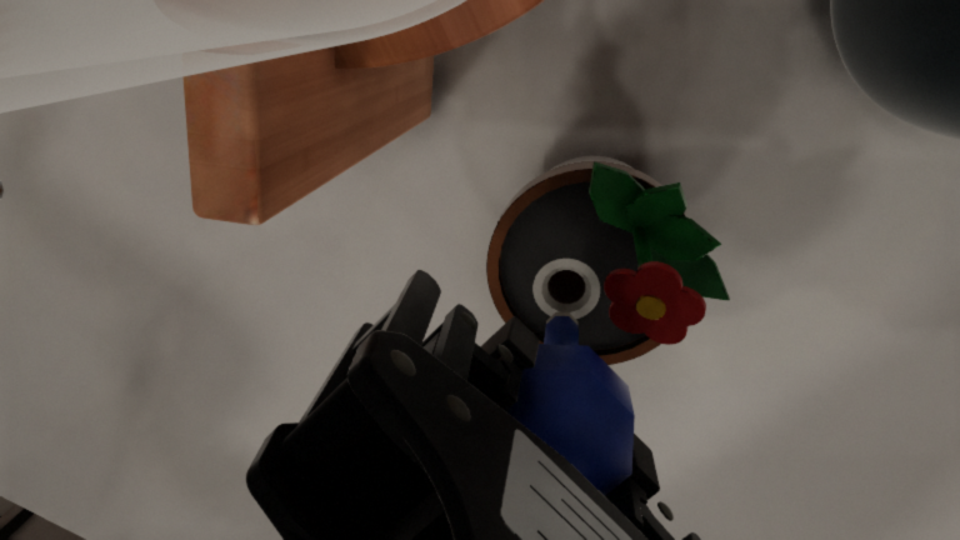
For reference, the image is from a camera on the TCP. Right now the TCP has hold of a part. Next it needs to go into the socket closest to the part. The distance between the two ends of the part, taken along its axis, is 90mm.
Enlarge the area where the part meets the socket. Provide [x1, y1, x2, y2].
[480, 250, 640, 410]
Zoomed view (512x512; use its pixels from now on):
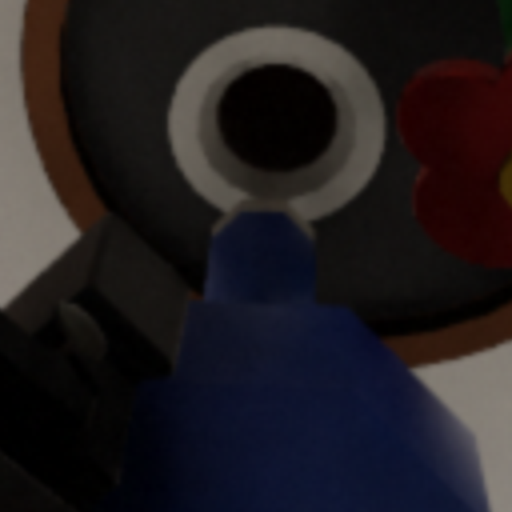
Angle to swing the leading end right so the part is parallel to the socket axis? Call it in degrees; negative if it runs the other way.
0.7
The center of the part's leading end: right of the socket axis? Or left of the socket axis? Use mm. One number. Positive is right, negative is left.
-0.3
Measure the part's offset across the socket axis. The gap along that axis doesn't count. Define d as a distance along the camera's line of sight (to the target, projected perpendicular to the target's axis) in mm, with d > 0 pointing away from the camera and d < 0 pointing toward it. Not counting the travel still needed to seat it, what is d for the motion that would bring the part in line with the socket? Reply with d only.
-9.7
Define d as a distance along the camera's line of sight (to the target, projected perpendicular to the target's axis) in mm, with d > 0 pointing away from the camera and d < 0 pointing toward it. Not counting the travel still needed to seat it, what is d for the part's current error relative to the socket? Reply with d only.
9.7
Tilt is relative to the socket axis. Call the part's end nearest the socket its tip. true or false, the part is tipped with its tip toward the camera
false
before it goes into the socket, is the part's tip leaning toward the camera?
no
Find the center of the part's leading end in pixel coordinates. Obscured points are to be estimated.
(263, 238)
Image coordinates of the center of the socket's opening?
(276, 127)
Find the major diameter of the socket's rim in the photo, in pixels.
148
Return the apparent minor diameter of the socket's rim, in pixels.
135
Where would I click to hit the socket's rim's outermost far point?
(270, 194)
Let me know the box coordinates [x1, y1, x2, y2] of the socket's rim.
[203, 59, 350, 194]
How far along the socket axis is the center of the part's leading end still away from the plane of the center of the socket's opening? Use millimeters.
6.2 mm
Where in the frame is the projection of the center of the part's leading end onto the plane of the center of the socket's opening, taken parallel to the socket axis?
(265, 212)
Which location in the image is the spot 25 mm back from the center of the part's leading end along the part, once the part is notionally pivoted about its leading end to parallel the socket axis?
(252, 357)
